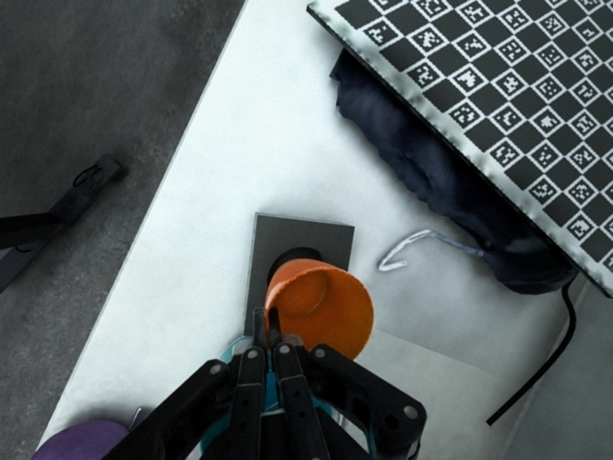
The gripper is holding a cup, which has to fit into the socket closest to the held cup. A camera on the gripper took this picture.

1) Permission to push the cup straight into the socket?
No. Move the cup 4.8 mm to the right and 1.8 mm toward the top of the picture. Then slide it straight in.
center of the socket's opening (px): (301, 280)
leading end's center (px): (297, 284)
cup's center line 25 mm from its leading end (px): (303, 294)
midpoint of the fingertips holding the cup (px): (266, 318)
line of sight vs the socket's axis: 23 degrees
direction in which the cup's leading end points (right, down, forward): [-0.24, -0.14, 0.96]

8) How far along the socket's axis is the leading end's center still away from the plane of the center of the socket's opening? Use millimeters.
Can't tell exactly at this size: probably 0 to 28 mm. A closer look would help.
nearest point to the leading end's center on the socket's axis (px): (302, 282)
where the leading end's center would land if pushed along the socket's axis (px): (296, 282)
